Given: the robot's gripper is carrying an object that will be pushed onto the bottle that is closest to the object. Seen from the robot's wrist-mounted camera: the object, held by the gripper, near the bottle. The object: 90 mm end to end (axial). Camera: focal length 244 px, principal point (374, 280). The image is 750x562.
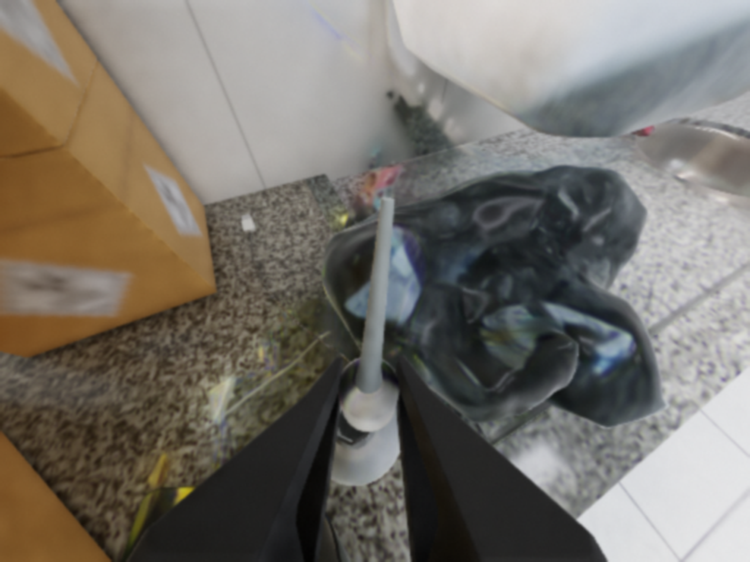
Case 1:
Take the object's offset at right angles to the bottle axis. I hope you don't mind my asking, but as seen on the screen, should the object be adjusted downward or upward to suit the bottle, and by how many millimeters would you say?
Downward, 7.3 mm
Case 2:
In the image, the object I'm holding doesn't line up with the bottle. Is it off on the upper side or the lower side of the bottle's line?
upper
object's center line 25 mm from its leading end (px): (368, 378)
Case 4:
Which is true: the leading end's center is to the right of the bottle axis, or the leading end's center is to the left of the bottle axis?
right
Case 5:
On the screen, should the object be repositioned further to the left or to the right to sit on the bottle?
It should be repositioned further to the left.
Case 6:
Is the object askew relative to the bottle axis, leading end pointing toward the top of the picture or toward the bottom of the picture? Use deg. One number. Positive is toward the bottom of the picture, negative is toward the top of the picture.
+11.4
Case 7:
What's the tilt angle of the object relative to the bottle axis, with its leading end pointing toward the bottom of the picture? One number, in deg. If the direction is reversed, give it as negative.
+11.4
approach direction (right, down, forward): [-0.01, 0.54, 0.84]
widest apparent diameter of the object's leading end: 58 px
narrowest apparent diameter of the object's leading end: 55 px
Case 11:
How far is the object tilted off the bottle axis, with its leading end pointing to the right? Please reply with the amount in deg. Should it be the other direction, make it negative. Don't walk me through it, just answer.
-0.4
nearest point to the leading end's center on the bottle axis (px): (350, 418)
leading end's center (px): (368, 400)
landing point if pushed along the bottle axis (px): (368, 401)
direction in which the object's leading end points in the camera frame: [-0.02, 0.70, 0.72]
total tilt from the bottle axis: 11.4°
